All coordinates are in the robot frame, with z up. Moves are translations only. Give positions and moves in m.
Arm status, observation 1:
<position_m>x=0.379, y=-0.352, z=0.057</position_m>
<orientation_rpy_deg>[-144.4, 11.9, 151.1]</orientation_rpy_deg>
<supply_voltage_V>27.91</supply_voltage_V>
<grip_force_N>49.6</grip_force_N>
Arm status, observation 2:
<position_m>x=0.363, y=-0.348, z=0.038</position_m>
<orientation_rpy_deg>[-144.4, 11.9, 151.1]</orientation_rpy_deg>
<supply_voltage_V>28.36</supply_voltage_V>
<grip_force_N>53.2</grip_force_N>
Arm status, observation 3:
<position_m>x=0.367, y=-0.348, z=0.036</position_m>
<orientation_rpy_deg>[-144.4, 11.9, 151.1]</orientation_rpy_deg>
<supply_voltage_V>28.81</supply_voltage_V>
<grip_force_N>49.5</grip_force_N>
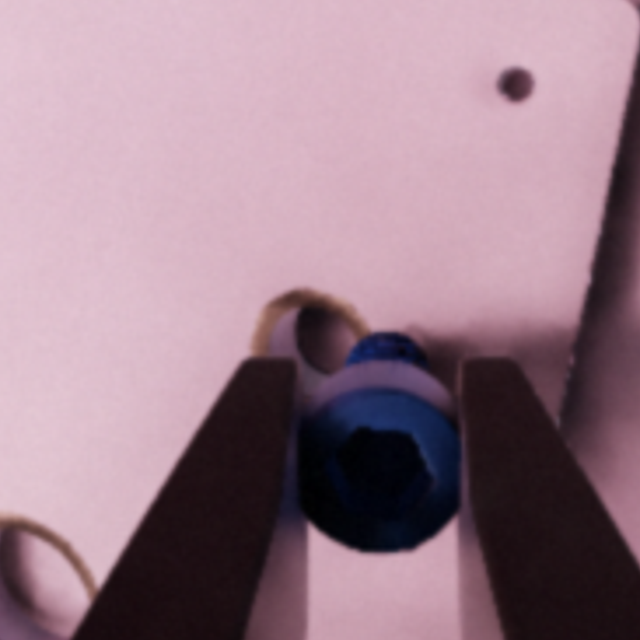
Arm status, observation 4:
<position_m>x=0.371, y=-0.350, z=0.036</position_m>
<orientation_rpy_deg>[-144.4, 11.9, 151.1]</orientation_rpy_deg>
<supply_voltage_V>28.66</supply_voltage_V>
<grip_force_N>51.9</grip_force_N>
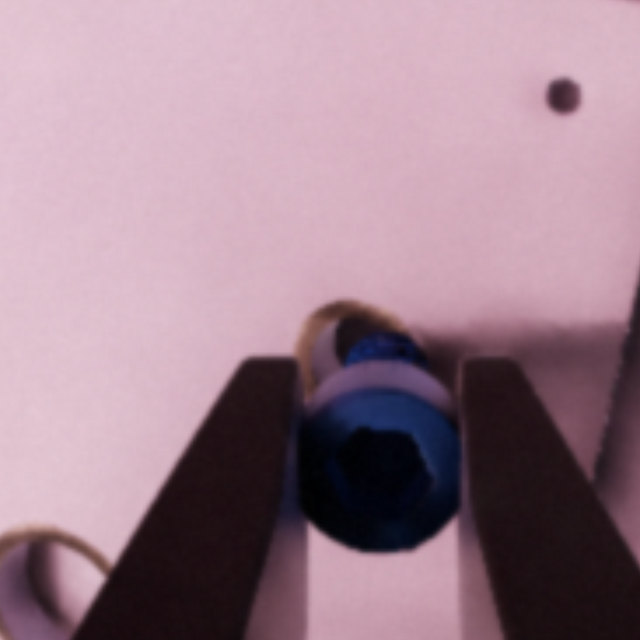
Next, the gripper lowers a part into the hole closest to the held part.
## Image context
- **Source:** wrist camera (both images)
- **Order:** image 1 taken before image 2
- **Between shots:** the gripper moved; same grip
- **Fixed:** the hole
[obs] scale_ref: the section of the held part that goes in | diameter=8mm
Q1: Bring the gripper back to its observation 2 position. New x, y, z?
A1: x=0.363, y=-0.348, z=0.038
